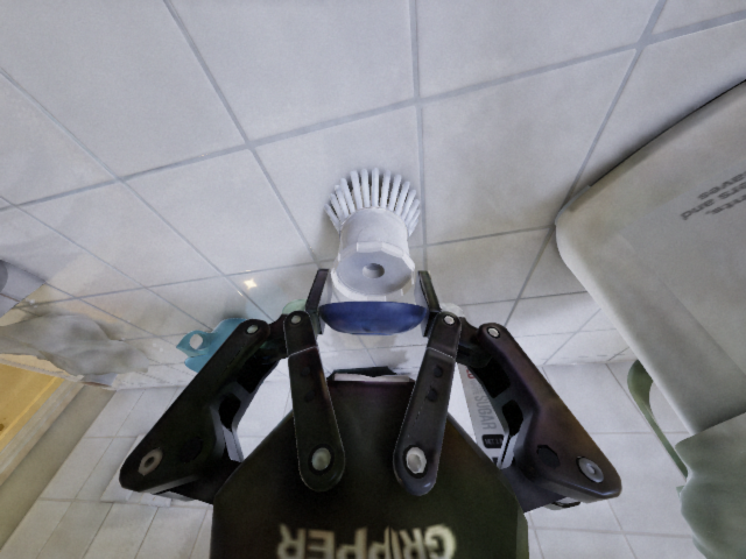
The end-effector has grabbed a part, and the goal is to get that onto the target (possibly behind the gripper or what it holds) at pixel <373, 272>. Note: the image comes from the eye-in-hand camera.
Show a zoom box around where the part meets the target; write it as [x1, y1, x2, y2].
[270, 190, 450, 370]
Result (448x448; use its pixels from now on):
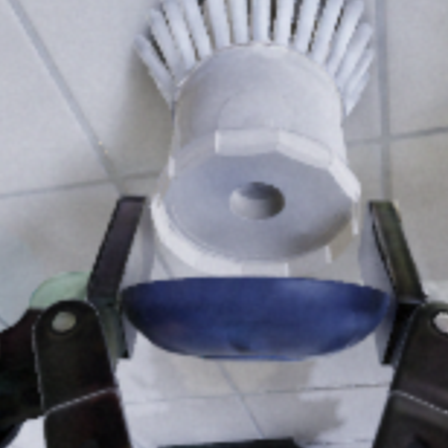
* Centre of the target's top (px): (256, 203)
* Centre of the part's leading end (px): (254, 295)
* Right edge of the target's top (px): (357, 205)
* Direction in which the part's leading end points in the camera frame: [0.01, -0.97, 0.26]
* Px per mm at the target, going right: 3.9
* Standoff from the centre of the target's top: 28.0 mm
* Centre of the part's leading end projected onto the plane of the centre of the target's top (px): (256, 204)
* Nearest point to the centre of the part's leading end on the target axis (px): (255, 294)
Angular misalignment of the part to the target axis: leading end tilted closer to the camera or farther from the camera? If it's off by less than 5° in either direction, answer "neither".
Closer
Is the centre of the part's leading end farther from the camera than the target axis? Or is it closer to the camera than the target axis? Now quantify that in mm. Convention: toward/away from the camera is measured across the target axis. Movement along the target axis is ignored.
0.3 mm farther
